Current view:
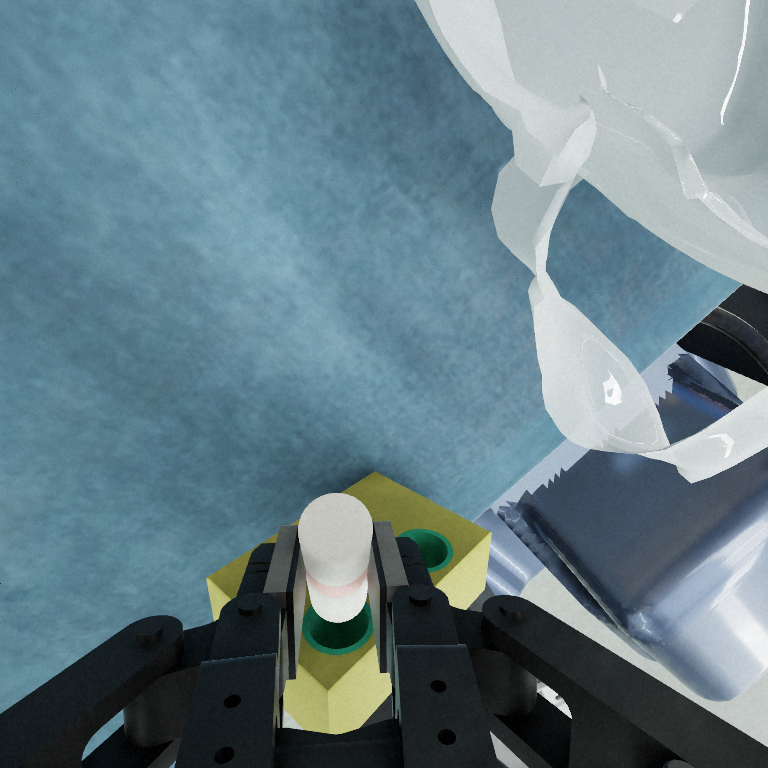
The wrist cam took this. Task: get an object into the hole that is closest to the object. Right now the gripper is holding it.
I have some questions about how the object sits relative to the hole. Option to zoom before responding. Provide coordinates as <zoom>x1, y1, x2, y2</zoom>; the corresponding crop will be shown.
<zoom>190, 320, 580, 710</zoom>
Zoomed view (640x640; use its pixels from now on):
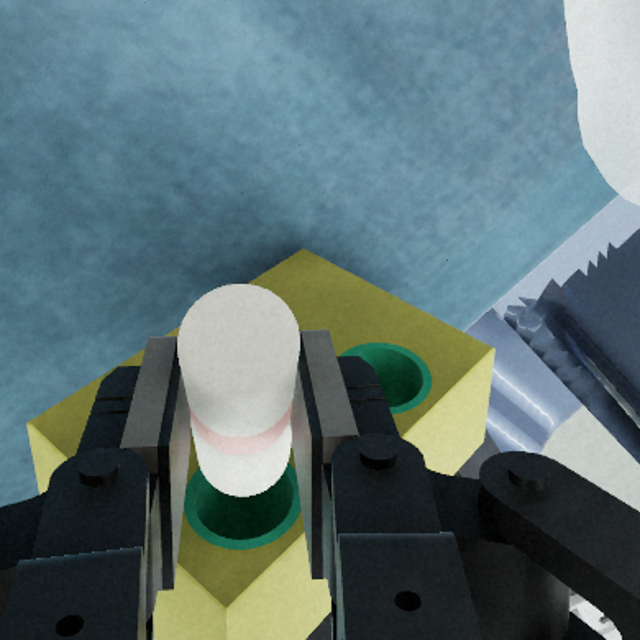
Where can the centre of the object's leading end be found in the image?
(244, 448)
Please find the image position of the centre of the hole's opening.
(244, 495)
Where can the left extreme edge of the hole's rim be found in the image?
(194, 500)
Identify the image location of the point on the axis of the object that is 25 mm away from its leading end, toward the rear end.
(242, 410)
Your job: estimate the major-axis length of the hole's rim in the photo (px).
100
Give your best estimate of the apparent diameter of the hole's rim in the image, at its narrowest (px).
82
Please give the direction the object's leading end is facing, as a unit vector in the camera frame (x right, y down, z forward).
[-0.06, 0.62, 0.79]
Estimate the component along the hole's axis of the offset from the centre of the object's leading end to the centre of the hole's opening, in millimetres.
14
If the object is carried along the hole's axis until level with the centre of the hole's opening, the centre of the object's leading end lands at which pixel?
(245, 495)
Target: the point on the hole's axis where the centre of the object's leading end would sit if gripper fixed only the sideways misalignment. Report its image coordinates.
(242, 448)
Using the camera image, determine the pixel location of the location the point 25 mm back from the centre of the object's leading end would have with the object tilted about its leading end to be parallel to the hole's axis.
(240, 357)
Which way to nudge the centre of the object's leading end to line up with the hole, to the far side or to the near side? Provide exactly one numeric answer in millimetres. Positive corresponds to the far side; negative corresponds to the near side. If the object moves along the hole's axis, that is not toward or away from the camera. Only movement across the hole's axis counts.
0
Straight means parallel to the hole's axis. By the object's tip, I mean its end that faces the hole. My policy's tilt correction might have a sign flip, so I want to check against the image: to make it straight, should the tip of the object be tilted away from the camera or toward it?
The tip should be tilted toward the camera.
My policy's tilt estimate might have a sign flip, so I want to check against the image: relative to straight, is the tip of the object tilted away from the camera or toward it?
The tip is tilted away from the camera.
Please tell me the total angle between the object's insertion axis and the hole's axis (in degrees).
27
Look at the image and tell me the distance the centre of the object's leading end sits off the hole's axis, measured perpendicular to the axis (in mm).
0
